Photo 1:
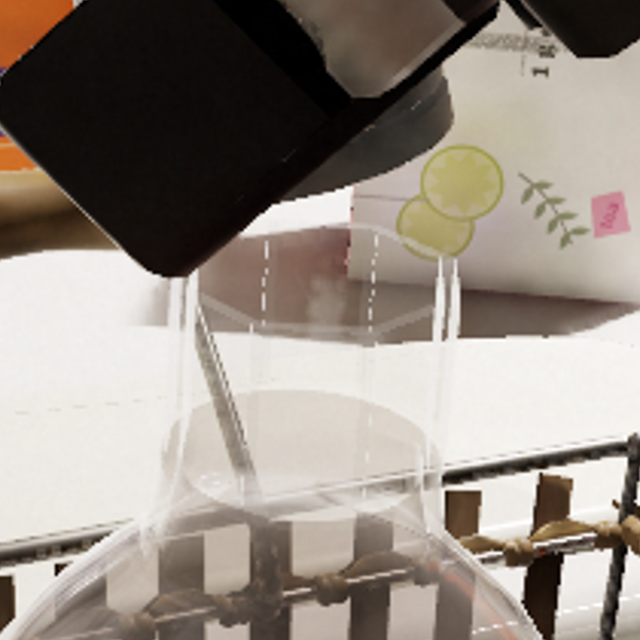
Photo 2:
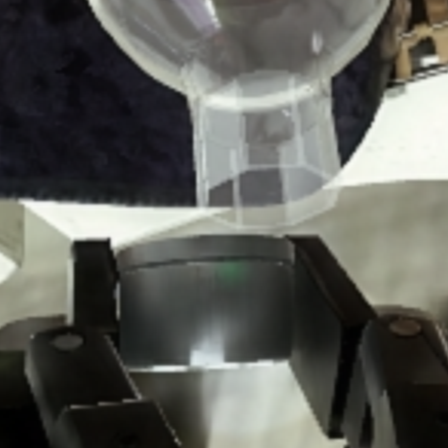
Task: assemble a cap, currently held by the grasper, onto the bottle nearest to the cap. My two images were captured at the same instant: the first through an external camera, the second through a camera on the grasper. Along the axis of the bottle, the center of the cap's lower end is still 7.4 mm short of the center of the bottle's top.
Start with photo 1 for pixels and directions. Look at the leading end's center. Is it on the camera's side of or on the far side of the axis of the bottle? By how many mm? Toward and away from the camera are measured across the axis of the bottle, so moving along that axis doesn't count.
12 mm to the far side
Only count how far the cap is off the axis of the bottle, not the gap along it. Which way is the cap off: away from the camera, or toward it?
away
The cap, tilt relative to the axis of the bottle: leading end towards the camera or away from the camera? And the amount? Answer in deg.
0°
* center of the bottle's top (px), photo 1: [317, 271]
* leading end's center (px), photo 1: [286, 146]
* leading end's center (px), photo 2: [204, 249]
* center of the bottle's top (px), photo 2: [269, 198]
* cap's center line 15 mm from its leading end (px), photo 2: [208, 334]
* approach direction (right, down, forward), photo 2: [0.01, -0.85, 0.53]
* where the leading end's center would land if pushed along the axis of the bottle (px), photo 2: [202, 212]
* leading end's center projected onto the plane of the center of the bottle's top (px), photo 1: [281, 220]
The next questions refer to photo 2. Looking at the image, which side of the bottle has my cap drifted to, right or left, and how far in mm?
Left, 12 mm
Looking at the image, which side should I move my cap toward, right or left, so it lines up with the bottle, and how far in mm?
Right, 12 mm
